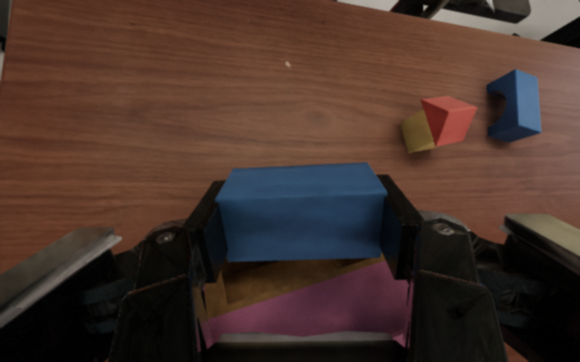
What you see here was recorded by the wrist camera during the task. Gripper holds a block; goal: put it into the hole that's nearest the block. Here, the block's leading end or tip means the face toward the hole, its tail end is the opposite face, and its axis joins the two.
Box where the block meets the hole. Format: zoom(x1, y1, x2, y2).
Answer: zoom(180, 42, 500, 362)
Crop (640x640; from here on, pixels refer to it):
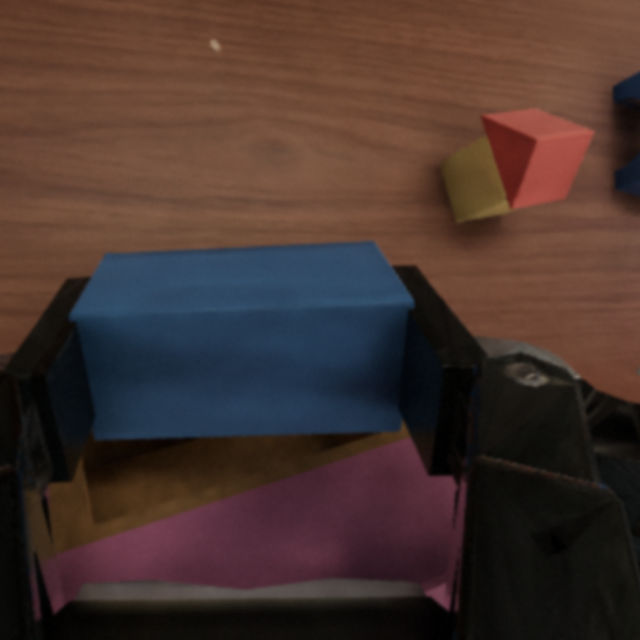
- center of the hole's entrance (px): (222, 424)
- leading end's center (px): (244, 391)
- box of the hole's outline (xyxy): [72, 356, 384, 526]
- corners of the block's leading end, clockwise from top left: (121, 359), (367, 350), (402, 433), (92, 442)
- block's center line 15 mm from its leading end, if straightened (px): (241, 332)
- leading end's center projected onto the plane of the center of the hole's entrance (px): (245, 430)
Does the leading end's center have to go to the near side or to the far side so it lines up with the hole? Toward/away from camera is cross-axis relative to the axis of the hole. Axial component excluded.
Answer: far side
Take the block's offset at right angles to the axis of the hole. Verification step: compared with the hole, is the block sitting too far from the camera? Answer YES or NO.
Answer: NO
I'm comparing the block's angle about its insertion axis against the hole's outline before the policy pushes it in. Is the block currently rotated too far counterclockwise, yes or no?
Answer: No.
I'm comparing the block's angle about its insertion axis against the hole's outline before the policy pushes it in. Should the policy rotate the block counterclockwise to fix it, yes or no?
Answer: Yes.
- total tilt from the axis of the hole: 1°
